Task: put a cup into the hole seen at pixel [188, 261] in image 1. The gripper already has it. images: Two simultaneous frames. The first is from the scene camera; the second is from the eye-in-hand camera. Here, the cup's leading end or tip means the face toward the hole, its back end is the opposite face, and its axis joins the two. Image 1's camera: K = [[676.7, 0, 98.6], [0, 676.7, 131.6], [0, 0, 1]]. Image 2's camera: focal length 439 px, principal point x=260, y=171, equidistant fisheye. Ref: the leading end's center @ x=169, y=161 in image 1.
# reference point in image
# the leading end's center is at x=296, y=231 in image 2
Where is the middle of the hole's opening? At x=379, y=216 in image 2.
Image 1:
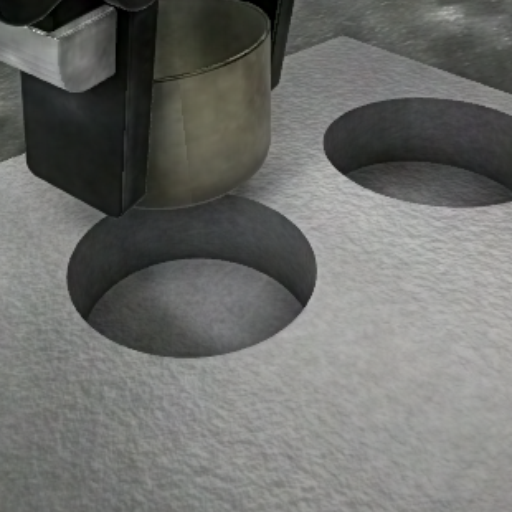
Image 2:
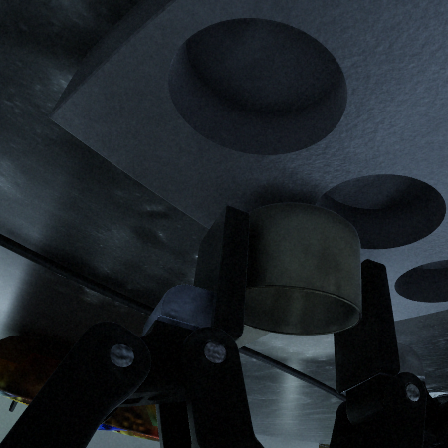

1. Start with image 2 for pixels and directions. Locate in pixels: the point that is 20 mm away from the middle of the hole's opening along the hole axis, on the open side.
x=381, y=274
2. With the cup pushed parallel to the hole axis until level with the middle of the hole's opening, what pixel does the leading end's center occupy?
x=297, y=220
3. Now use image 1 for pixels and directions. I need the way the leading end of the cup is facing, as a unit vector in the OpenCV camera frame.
[0.15, 0.87, 0.48]
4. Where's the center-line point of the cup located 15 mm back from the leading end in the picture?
x=161, y=94
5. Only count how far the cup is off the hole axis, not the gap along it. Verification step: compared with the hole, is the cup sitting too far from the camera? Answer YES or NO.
YES
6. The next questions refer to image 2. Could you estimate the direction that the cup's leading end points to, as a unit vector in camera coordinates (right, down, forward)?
[0.12, -0.79, 0.60]
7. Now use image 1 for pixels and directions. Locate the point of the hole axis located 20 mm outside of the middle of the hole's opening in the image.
x=178, y=162
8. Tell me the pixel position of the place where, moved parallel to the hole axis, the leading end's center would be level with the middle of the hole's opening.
x=171, y=178
